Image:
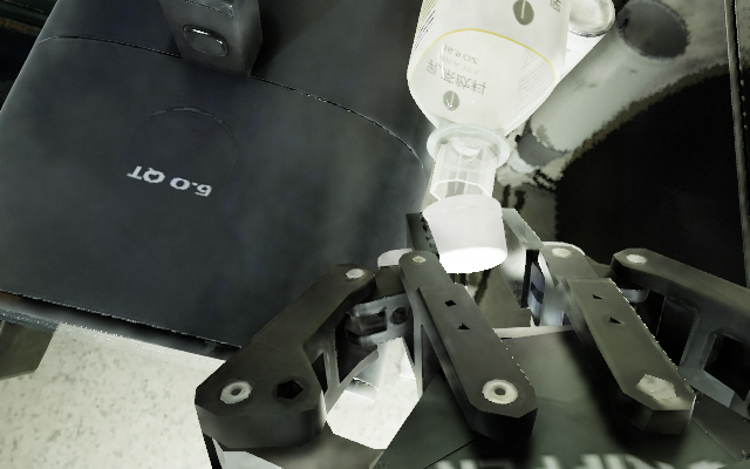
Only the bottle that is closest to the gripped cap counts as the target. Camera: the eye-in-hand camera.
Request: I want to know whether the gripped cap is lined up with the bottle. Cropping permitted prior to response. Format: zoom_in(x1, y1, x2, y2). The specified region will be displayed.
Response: zoom_in(400, 140, 530, 270)
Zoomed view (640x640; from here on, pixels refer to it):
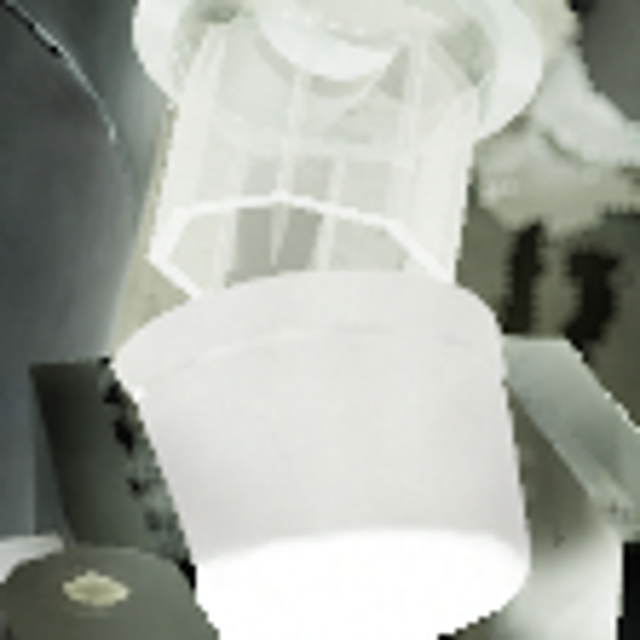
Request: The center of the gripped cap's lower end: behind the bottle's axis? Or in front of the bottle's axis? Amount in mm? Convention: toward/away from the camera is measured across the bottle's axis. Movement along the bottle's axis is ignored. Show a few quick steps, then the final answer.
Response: Leading end at (300,357), bottle at (297,269)
Gap along the axis ≈ 8.7 mm
Pushed straight on, it lands at (317,256)
Its miss has a component of 15.0 px toward the viewer
Scale that way ≈ 5.89 px/mm
Offset = 15.0 / 5.89 = 2.5 mm
Answer: in front, 2.5 mm
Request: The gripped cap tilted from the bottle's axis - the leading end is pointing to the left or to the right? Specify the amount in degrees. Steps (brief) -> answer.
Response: Leading end at (300,357)
10 mm back along its center line: (316,478)
If it were straight, that would be at (280,478)
The difference has a component of 35.8 px to the right
At about 13.64 px/mm, that's 35.8 / 13.64 = 2.6 mm
Its back end leans asin(2.6 / 10) = 15° that way, so its leading end points to the left
Answer: left, 15°
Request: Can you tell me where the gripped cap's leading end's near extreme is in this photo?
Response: (315,269)
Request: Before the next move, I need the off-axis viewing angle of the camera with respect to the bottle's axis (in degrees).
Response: 63°
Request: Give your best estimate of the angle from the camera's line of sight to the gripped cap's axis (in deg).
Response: 65°
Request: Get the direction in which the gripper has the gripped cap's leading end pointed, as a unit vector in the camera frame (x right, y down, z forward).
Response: [-0.04, -0.92, 0.39]
